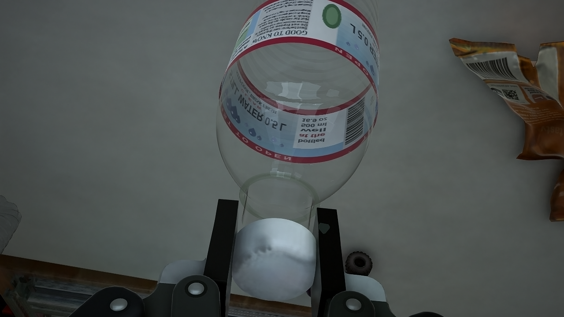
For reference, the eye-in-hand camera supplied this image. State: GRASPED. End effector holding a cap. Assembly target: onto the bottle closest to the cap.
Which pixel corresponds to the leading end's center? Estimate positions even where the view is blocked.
[275, 248]
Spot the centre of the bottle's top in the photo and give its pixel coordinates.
[275, 225]
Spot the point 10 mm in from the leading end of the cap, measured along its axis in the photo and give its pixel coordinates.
[274, 271]
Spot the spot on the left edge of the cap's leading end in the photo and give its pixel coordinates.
[232, 244]
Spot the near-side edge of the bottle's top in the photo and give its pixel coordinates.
[278, 204]
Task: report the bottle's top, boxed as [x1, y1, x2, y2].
[241, 203, 309, 244]
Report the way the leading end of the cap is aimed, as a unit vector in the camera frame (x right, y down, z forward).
[0.01, -0.60, 0.80]
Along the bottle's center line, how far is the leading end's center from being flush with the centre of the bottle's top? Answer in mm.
4.3 mm
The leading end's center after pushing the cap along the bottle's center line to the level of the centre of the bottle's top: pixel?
[276, 237]
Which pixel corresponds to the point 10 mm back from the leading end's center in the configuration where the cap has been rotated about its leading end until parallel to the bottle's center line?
[270, 274]
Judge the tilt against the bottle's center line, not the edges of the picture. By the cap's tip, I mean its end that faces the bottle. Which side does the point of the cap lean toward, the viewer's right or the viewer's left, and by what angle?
The viewer's left, 5.2°
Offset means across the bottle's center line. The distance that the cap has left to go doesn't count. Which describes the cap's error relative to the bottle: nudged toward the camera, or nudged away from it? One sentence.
It's nudged away from the camera.
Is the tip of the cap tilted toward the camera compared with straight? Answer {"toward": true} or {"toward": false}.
{"toward": false}
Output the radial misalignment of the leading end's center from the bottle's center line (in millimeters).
7.3 mm
